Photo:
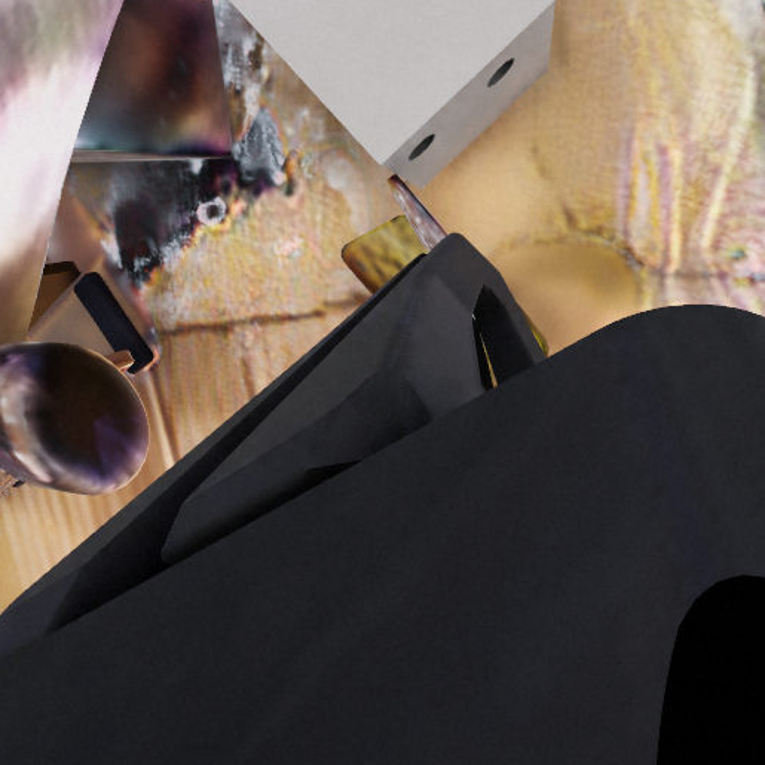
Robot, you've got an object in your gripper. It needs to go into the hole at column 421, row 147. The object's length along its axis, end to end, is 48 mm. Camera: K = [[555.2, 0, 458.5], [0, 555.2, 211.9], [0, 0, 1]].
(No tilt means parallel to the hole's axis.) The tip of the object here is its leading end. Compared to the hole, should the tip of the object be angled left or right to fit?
Left.
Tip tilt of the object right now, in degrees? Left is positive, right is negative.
-7°
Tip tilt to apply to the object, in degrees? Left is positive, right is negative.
+7°
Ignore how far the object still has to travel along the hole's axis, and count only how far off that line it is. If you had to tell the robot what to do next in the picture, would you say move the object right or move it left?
I'd say move it right.
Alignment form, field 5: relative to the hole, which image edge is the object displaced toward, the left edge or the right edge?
Left edge
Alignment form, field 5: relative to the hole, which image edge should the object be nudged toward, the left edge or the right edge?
Right edge
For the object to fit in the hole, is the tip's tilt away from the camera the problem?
No
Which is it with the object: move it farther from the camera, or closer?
Move it farther from the camera, 3.7 mm.
